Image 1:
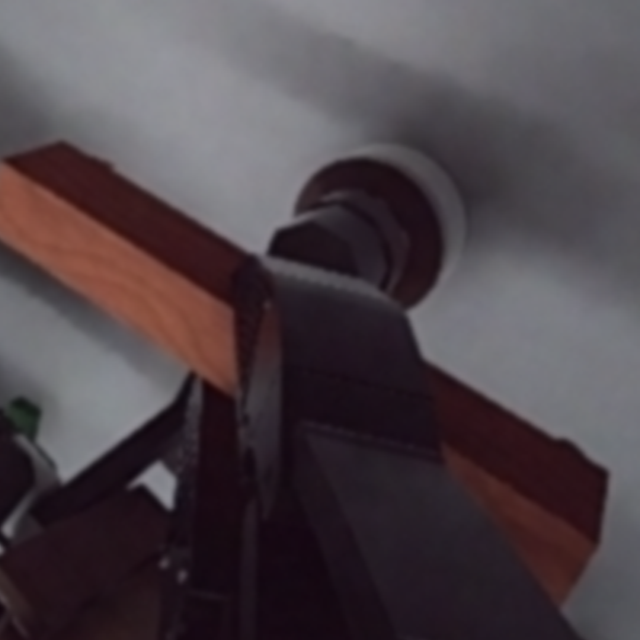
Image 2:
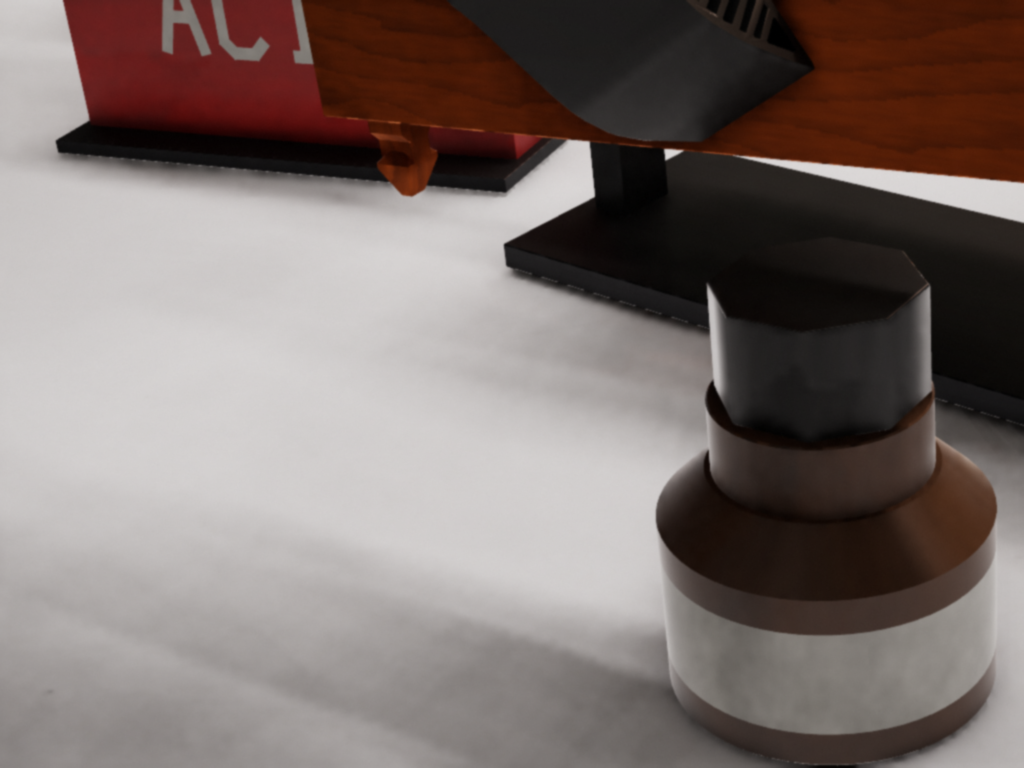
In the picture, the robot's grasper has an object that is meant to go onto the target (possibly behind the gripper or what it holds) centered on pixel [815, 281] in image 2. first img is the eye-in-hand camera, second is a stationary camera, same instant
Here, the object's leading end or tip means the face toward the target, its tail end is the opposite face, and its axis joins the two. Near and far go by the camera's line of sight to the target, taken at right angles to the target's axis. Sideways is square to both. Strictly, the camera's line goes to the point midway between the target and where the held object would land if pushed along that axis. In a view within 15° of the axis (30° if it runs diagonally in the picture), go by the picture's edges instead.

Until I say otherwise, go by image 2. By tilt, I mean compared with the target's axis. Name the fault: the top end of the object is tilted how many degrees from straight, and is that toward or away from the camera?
2 degrees away from the camera

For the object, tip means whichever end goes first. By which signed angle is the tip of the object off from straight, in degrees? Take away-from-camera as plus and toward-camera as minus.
-2°

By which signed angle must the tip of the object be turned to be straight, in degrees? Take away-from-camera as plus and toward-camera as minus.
+2°

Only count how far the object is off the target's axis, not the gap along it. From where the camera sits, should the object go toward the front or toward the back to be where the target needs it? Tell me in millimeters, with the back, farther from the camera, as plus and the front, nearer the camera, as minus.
-2.1 mm

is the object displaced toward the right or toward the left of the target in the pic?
toward the left

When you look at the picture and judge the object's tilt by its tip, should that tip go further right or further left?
The tip should go further left.

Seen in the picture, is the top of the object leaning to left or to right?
left
